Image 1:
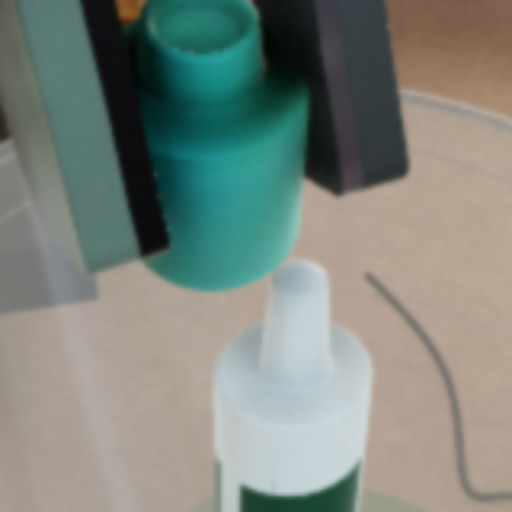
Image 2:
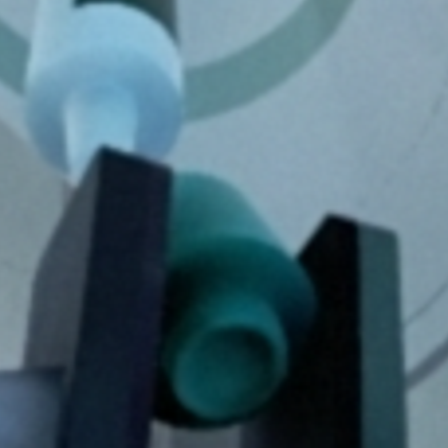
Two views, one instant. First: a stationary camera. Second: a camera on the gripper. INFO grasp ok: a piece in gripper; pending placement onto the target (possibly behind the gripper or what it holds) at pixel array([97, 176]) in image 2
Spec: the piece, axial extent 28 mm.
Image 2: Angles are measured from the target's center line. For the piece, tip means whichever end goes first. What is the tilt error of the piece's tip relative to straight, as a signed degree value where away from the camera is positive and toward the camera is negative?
+8°
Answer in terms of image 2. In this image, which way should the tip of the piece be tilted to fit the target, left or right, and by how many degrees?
Right, 10 degrees
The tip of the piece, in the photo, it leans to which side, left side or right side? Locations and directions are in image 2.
left
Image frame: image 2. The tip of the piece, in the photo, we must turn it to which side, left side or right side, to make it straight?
right
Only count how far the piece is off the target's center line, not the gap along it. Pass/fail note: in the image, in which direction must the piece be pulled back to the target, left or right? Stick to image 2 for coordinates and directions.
Left
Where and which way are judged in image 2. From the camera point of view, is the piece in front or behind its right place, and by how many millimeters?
Behind, 4.2 mm
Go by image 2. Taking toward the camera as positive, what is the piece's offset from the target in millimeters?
-4.2 mm
